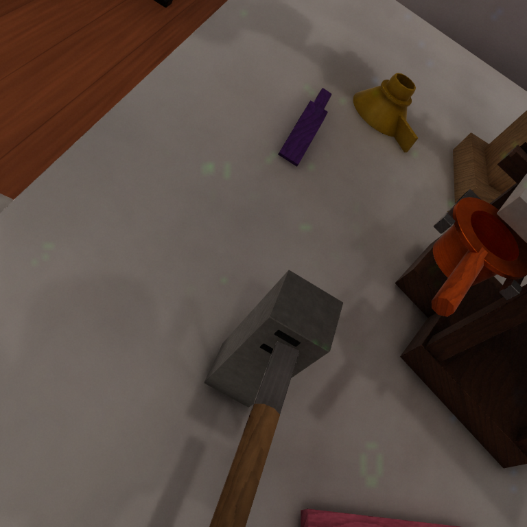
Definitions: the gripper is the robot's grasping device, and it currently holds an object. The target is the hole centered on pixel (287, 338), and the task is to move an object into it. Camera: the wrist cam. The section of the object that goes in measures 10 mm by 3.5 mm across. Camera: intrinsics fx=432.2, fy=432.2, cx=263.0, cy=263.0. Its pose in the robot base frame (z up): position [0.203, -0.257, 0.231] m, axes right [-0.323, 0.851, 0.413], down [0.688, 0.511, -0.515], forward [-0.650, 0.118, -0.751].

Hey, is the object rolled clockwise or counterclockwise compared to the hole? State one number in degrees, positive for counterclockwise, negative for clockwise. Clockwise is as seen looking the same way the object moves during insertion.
12

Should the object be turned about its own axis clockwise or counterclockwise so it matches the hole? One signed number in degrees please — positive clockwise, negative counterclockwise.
12
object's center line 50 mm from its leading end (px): [245, 471]

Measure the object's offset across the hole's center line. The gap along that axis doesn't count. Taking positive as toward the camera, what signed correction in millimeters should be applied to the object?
-6 mm

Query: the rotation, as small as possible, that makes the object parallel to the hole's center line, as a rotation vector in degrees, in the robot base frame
[0, 0, -1]
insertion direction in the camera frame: [0.32, -0.69, 0.65]

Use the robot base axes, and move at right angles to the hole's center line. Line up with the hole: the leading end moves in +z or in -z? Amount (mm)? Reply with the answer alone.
-z, 6 mm
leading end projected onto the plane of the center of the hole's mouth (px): [292, 332]

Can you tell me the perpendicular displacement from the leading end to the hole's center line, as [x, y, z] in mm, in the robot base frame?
[0.0, 0.6, -6.1]
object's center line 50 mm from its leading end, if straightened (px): [243, 471]
